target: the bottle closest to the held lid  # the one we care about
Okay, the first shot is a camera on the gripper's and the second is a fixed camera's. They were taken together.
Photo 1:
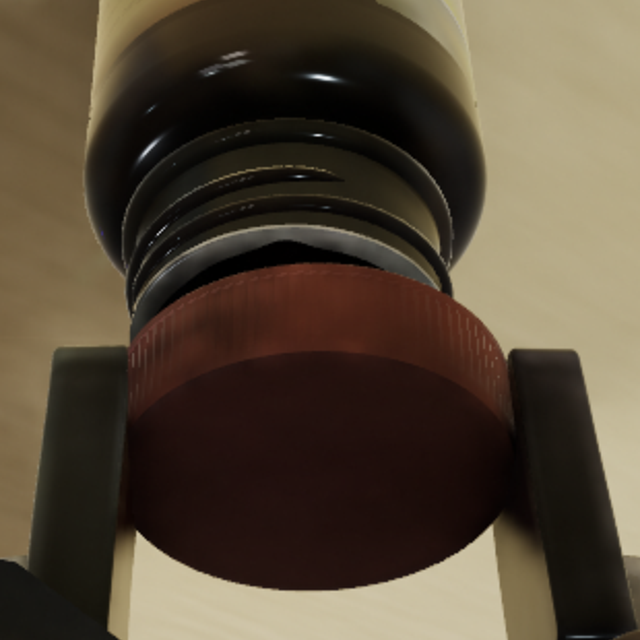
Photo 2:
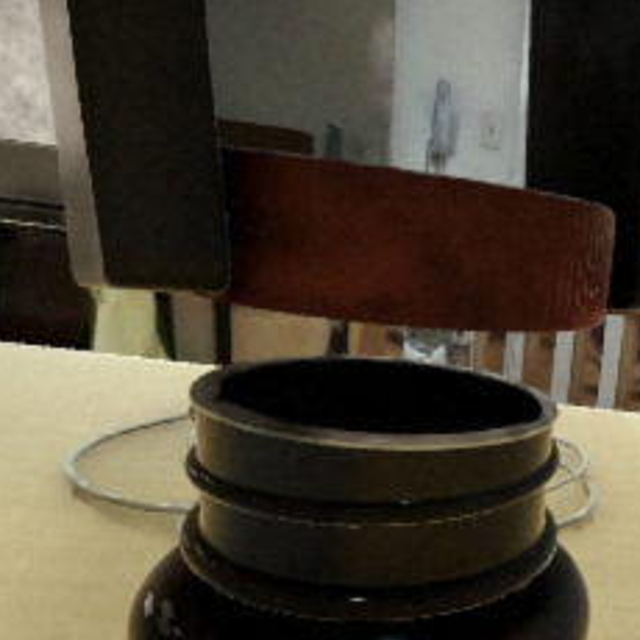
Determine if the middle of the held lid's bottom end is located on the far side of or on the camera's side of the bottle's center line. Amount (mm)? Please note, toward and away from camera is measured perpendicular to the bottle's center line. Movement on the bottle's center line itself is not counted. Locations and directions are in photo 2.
Far side, 2 mm
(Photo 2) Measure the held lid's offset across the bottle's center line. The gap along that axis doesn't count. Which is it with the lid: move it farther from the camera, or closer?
Move it closer to the camera, 2 mm.
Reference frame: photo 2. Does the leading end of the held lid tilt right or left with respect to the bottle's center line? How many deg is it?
0°
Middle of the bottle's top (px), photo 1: (290, 344)
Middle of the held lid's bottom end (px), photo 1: (313, 400)
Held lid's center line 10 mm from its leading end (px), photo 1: (315, 477)
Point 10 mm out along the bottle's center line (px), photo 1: (293, 416)
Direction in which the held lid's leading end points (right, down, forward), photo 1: [-0.03, -0.77, 0.64]
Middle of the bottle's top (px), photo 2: (388, 389)
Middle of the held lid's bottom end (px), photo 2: (404, 296)
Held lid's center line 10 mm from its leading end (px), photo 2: (407, 190)
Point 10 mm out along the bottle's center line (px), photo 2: (391, 288)
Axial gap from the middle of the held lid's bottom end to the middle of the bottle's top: 9 mm
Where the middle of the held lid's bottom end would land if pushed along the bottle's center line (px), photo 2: (401, 384)
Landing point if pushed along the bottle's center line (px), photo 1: (310, 334)
